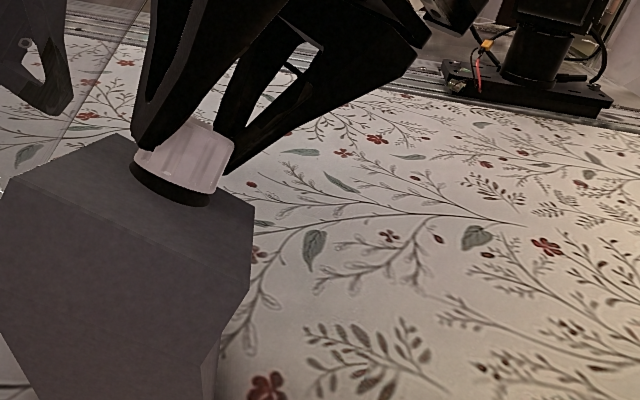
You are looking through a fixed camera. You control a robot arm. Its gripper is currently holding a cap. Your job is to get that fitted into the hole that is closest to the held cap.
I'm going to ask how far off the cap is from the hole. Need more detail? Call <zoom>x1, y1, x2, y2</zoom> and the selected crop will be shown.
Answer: <zoom>100, 100, 240, 240</zoom>
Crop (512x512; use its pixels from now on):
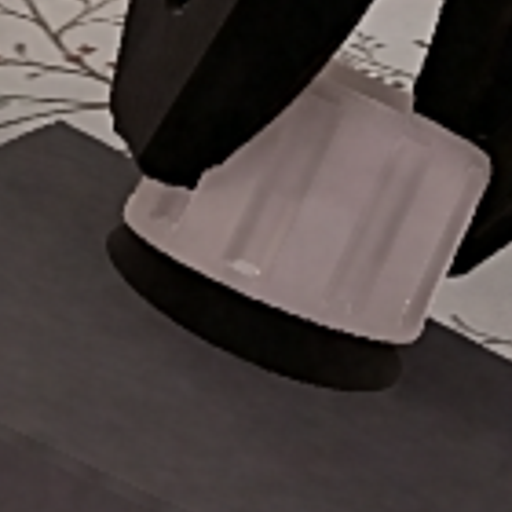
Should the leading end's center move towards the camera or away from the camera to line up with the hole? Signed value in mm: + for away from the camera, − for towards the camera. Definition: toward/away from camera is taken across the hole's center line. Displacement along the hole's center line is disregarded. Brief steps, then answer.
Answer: Leading end at x=276, y=275, hole at x=261, y=304
Gap along the axis ≈ 3.2 mm
Pushed straight in, it lands at x=260, y=303
Its miss has a component of 0.2 px away from the camera
Scale that way ≈ 3.67 px/mm
Offset = 0.2 / 3.67 = 0.1 mm
So: -0.1
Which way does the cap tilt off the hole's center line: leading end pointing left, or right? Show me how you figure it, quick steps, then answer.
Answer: Leading end at x=276, y=275
20 mm back along its center line: x=365, y=82
If it were straight, that would be at x=377, y=93
The difference has a component of 15.0 px left
At about 11.51 px/mm, that's 15.0 / 11.51 = 1.3 mm
Its tail end leans asin(1.3 / 20) = 4° that way, so its leading end points right
So: right
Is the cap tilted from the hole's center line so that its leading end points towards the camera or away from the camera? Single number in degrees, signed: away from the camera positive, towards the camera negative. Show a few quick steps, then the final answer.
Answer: If it were straight, the cap would be seen about 71° from end-on
It's seen about 80° from end-on
Its tail end leans 80 - 71 = 9° away from the camera, so its leading end points towards the camera
So: -9
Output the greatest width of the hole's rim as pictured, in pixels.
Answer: 325 px
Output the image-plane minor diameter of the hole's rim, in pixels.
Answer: 107 px
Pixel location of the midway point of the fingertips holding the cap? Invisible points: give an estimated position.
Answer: x=299, y=194
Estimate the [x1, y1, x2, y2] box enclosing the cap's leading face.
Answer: [122, 208, 417, 342]
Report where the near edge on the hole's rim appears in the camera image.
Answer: x=233, y=356
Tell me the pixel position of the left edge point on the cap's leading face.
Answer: x=125, y=210
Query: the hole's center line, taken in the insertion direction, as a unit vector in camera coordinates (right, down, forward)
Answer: [-0.53, 0.82, 0.20]
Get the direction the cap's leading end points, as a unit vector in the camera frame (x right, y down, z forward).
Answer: [-0.45, 0.89, 0.08]
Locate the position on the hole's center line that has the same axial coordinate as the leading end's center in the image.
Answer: x=277, y=276
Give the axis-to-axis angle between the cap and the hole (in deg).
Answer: 9 degrees
